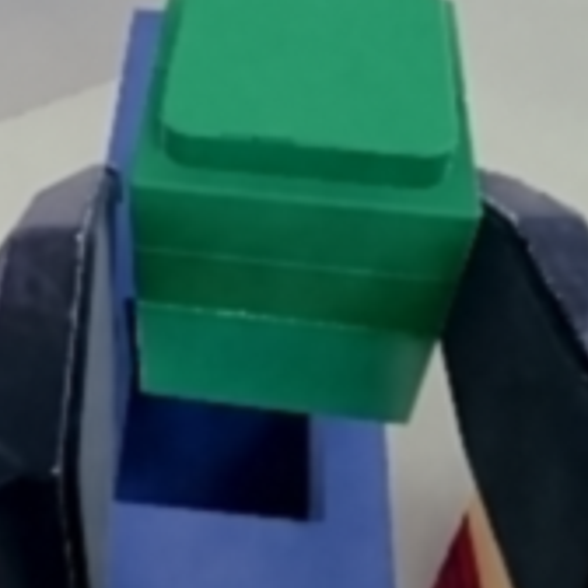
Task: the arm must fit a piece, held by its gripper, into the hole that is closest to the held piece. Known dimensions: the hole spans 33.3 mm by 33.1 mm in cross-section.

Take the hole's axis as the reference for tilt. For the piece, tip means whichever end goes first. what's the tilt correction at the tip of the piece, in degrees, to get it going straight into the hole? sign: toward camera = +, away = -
-4°

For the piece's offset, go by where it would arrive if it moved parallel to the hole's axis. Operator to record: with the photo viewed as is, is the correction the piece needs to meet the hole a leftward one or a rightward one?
Leftward

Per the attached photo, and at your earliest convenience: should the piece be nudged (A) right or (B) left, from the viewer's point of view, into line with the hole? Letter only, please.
B

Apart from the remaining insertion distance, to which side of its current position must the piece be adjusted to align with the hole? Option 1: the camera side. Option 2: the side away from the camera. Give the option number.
1

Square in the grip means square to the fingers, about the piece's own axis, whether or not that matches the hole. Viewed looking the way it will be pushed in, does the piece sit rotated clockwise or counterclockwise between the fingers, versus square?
clockwise

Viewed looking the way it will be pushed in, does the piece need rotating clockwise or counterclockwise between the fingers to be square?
counterclockwise

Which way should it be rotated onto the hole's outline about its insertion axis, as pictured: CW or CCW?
CCW

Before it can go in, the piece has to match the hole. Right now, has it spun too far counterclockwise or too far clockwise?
clockwise

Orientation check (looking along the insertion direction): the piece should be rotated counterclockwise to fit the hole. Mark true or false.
True
